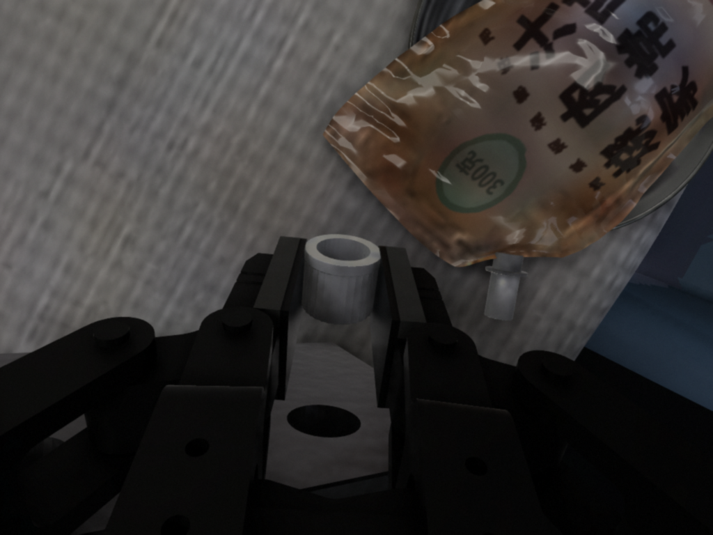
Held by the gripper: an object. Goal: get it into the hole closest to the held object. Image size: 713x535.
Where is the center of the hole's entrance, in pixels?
(324, 419)
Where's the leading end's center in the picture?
(337, 306)
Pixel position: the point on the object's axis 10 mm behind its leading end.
(340, 272)
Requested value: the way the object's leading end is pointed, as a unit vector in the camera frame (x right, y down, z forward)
[-0.11, 0.89, 0.44]
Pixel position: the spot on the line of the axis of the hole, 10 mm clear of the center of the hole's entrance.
(328, 384)
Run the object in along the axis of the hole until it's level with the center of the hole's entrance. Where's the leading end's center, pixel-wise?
(324, 419)
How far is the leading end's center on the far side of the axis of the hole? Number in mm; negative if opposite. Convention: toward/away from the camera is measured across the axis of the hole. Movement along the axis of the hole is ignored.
0.0
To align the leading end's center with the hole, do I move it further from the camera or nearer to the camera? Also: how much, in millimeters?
0.0 mm
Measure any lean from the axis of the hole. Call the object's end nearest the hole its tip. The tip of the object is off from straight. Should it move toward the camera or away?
toward
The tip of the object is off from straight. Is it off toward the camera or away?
away
